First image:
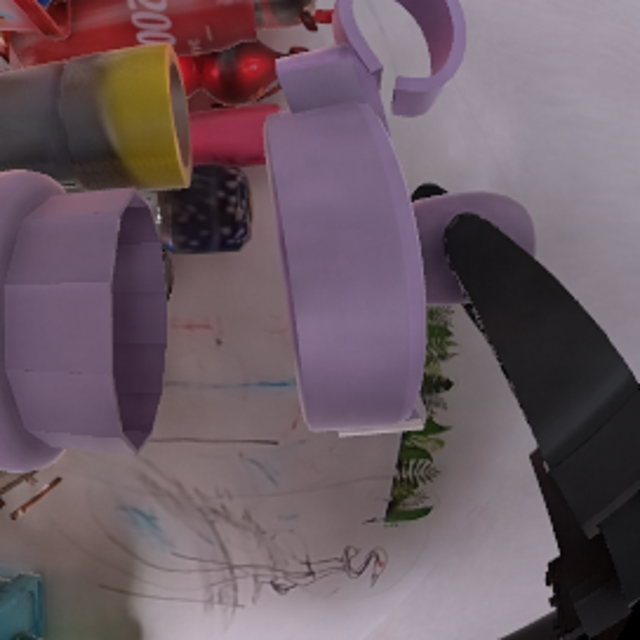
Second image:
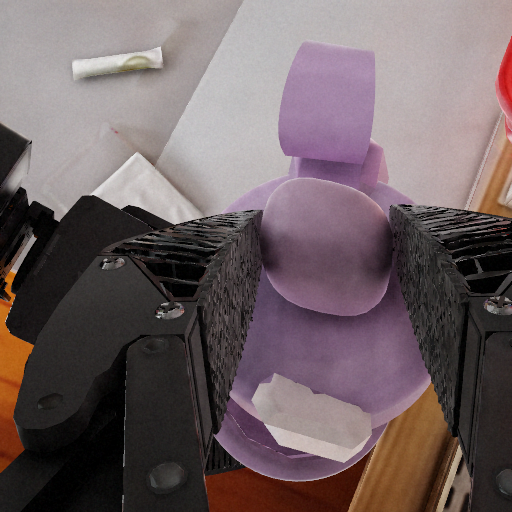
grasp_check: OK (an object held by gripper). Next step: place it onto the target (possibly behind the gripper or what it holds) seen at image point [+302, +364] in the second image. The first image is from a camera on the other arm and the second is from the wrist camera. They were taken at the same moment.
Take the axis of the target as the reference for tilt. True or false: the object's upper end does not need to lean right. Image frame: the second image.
false
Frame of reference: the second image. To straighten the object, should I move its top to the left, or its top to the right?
Top to the right
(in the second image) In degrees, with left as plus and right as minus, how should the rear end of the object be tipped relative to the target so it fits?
-8°
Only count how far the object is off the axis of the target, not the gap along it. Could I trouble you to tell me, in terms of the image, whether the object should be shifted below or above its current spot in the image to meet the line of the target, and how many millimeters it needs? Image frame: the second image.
Below, 12 mm
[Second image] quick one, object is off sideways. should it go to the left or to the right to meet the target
to the left
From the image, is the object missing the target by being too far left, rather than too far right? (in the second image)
No
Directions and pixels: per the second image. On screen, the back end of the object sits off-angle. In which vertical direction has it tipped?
Up
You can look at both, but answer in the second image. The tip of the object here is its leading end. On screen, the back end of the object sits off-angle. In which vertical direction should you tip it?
Down
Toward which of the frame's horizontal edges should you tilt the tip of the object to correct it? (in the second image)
Toward the top edge
